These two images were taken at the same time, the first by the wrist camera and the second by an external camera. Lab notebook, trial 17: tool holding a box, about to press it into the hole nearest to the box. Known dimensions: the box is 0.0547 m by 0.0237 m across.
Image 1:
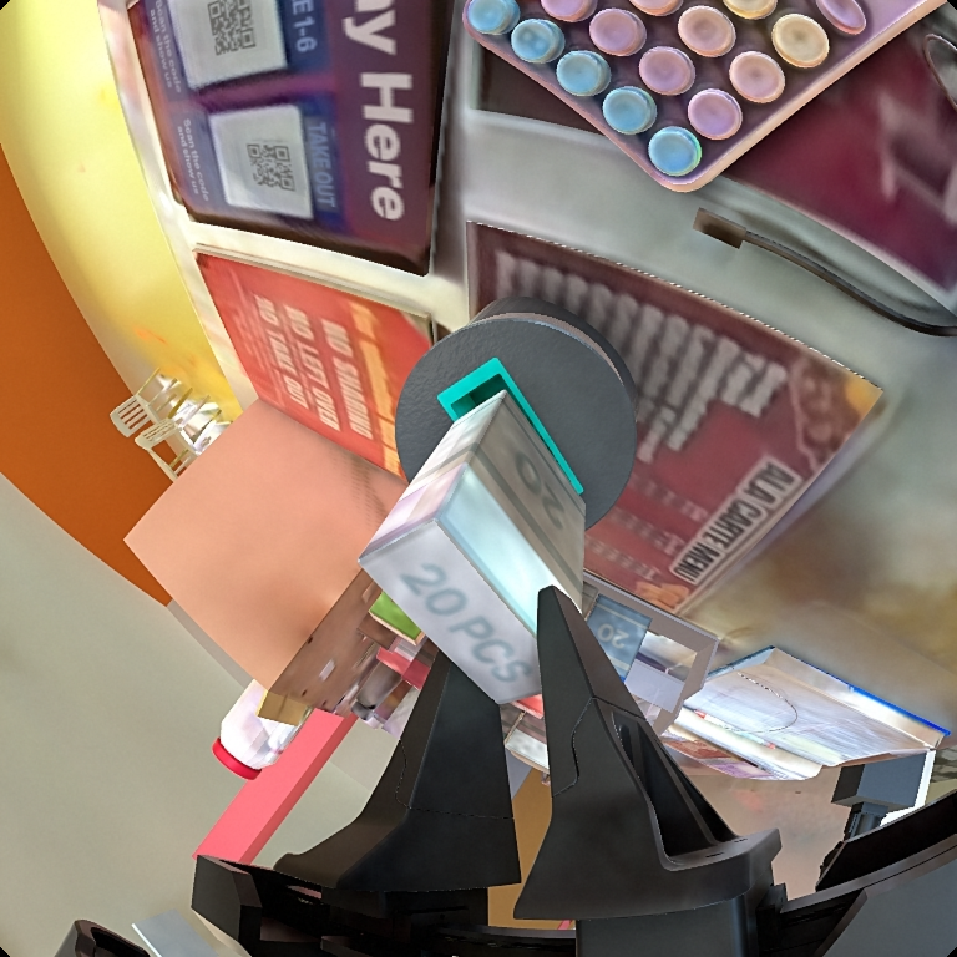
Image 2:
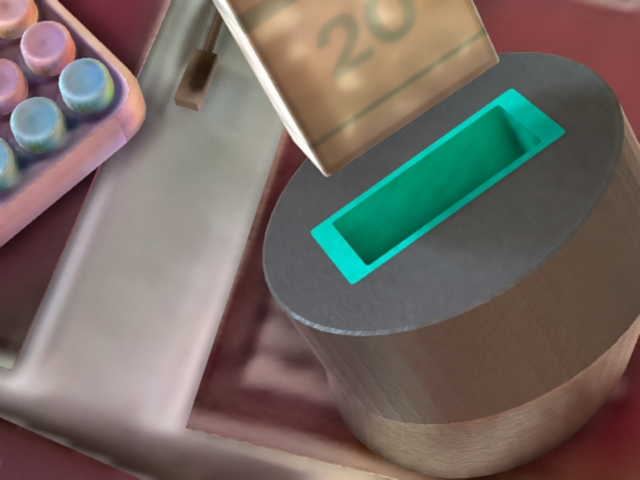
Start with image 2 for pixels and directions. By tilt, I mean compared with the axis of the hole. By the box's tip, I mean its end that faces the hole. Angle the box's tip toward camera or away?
toward
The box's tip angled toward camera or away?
away
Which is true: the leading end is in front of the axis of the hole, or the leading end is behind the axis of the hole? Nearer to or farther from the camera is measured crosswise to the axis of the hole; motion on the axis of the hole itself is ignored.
behind
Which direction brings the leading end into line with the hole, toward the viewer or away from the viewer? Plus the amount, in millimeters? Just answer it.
toward, 7 mm
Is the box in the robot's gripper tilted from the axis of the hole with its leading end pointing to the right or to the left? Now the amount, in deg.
left, 3 degrees
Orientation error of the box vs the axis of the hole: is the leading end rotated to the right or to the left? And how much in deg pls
left, 3 degrees
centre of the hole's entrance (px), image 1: (511, 444)
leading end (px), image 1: (521, 464)
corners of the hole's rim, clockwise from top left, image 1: (449, 404), (499, 372), (571, 482), (522, 508)
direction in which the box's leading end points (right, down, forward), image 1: [0.21, -0.46, 0.86]
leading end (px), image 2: (394, 101)
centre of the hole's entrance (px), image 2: (434, 183)
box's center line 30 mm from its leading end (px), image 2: (349, 13)
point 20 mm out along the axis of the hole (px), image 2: (402, 129)
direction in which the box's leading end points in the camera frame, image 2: [0.41, 0.68, 0.60]
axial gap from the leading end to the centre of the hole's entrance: 24 mm
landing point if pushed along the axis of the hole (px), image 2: (433, 166)
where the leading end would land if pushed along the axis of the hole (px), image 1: (528, 442)
